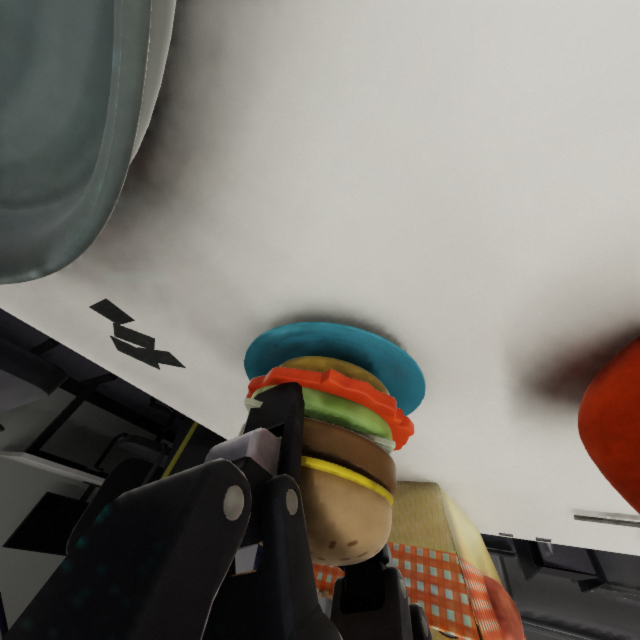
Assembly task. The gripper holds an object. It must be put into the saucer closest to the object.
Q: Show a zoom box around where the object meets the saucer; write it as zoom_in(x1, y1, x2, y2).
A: zoom_in(130, 290, 480, 640)
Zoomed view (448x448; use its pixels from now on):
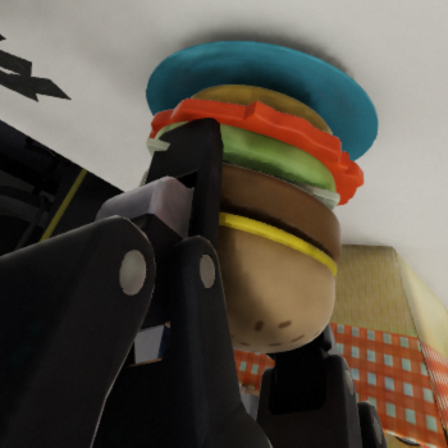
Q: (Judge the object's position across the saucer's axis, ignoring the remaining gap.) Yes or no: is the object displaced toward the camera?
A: Yes
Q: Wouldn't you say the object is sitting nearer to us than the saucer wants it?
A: Yes
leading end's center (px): [256, 126]
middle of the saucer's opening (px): [256, 125]
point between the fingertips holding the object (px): [243, 173]
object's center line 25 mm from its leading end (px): [243, 188]
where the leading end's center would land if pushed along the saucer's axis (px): [257, 119]
